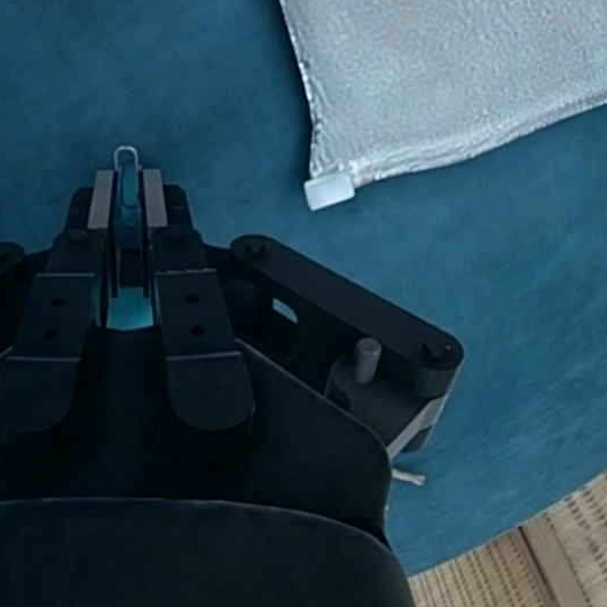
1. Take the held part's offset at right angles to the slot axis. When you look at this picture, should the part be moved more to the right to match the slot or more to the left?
right
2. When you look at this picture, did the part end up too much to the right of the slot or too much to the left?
left
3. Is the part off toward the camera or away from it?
away
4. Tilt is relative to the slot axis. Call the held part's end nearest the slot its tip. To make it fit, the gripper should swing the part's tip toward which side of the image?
Left
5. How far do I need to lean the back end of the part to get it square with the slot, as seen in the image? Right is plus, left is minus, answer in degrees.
4.2°
